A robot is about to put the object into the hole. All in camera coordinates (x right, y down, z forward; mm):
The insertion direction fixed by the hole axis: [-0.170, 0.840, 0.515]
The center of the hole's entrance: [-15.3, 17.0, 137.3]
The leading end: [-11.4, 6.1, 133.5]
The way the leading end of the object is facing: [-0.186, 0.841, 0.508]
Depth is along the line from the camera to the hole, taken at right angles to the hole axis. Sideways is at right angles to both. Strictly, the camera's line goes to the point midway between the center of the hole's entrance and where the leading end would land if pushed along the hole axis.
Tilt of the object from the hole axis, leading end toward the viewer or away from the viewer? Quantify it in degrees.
0°
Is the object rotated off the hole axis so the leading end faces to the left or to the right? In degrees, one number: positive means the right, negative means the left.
-1
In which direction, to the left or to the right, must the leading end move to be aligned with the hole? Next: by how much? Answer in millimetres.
left, 1.8 mm
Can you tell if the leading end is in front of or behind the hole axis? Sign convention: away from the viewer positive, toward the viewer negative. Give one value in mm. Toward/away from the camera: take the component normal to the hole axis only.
+2.5
